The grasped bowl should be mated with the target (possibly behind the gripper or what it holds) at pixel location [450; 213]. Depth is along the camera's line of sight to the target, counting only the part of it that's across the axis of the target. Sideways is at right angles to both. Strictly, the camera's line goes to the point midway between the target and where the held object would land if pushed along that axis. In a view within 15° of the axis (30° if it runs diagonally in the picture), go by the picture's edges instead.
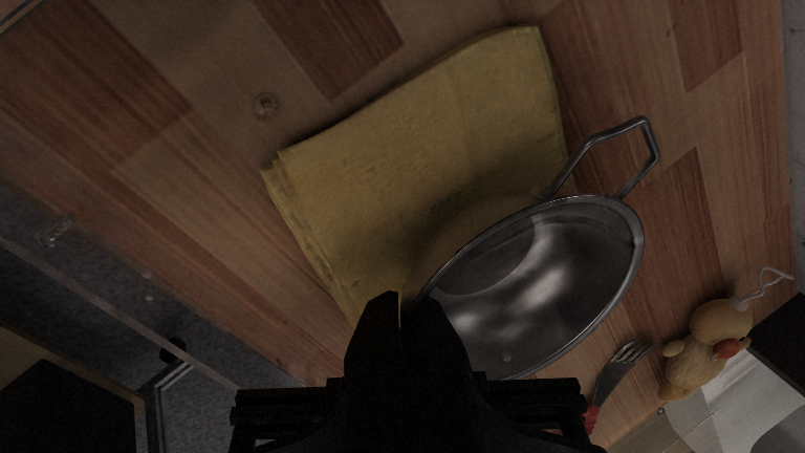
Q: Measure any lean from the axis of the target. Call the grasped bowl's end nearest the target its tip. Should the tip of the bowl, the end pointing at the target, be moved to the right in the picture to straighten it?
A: No
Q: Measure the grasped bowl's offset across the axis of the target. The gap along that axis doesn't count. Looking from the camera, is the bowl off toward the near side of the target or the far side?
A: Far side
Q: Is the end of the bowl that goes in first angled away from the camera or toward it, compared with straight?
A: toward
